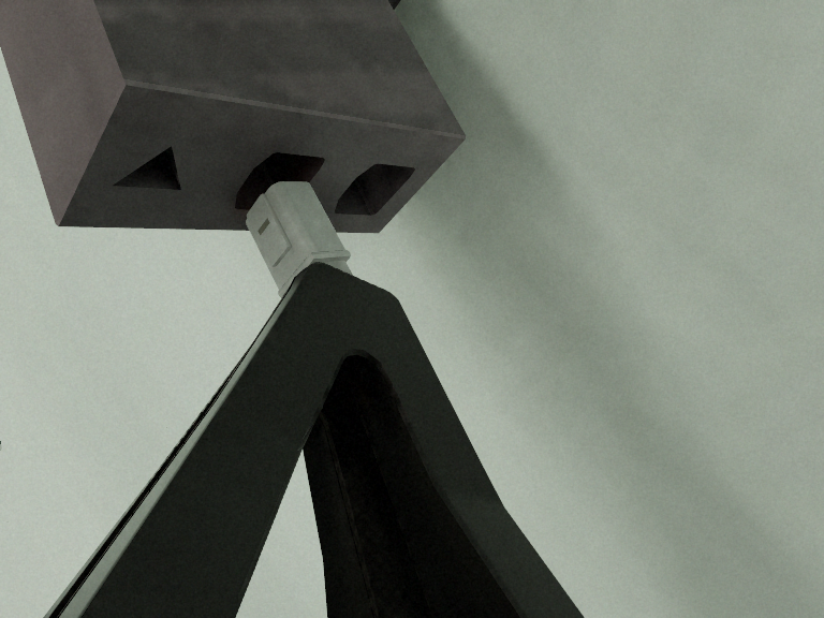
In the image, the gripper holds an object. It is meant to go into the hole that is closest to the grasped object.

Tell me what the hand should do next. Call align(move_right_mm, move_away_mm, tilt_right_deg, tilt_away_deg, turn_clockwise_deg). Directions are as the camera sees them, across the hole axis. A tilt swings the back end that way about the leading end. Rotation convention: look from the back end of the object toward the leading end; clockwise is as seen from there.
align(1.5, -1.6, -3, -2, 0)
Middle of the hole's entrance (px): (277, 183)
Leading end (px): (275, 203)
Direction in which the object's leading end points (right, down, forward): [-0.46, -0.83, 0.30]
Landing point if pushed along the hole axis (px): (270, 192)
